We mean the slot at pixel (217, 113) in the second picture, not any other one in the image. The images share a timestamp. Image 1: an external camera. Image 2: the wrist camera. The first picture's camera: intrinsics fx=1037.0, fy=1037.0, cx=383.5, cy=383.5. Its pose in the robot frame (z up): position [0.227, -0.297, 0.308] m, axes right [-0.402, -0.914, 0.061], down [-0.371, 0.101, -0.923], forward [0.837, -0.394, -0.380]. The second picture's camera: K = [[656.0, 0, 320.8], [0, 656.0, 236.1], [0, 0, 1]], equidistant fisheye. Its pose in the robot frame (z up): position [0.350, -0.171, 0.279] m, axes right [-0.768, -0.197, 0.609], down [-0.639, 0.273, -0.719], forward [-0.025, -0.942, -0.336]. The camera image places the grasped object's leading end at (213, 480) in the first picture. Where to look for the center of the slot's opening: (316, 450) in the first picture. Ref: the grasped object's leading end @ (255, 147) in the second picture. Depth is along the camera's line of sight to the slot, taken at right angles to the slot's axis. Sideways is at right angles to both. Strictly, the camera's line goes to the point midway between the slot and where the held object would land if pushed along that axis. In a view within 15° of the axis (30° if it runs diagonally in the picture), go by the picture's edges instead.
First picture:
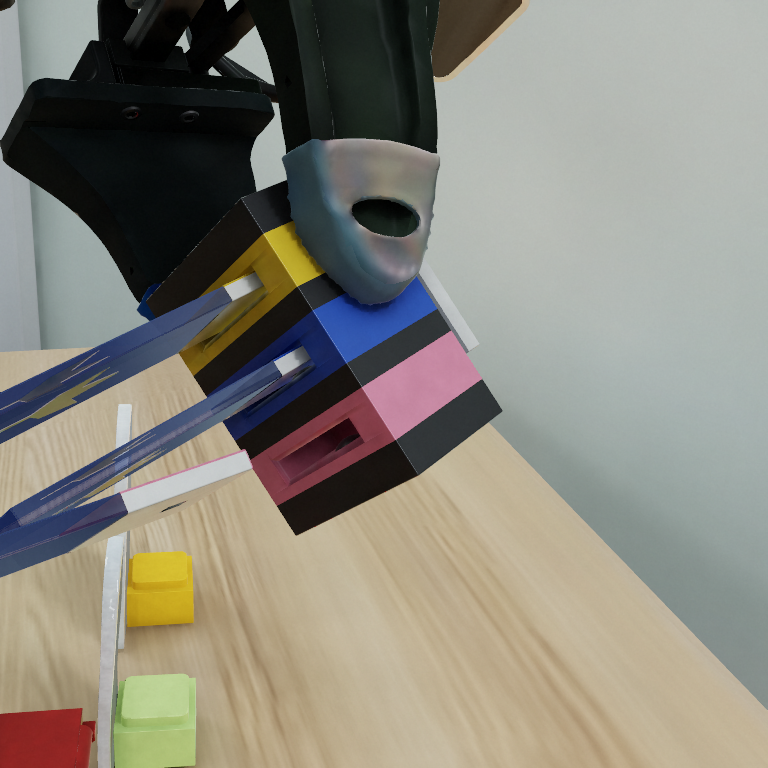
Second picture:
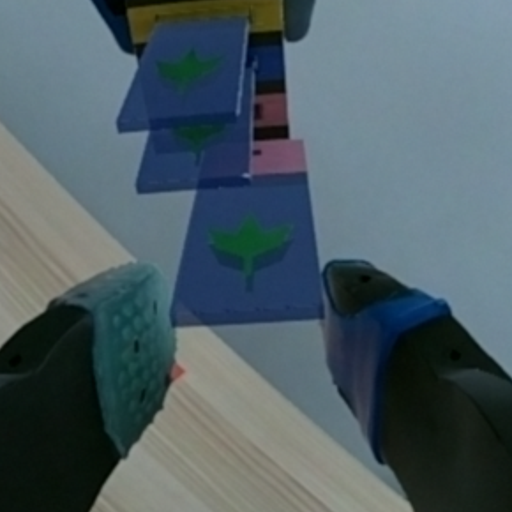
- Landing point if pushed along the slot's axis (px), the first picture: (334, 403)
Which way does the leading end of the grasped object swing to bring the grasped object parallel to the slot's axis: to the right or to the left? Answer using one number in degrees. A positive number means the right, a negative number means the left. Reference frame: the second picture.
-1
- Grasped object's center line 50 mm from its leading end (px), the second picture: (250, 239)
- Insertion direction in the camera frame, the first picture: [0.64, -0.41, 0.65]
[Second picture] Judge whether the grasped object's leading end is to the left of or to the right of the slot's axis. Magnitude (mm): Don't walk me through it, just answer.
Right, 12 mm
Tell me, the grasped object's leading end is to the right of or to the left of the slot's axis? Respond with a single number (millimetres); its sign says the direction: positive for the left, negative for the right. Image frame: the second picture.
-12
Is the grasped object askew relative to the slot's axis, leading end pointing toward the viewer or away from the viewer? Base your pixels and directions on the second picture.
Away
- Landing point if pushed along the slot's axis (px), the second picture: (257, 94)
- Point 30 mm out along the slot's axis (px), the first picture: (197, 529)
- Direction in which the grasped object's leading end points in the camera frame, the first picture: [0.72, -0.24, 0.65]
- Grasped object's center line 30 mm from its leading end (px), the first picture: (41, 542)
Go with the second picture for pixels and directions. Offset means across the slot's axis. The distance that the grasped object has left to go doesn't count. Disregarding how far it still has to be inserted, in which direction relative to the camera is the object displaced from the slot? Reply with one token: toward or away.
toward
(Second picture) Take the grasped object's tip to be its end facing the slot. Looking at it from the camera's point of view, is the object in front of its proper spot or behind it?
front
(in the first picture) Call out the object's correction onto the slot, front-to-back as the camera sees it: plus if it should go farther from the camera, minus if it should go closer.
+13 mm
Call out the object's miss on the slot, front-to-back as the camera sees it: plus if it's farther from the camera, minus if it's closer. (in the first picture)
-13 mm
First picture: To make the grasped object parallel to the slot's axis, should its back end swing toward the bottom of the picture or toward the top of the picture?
Down
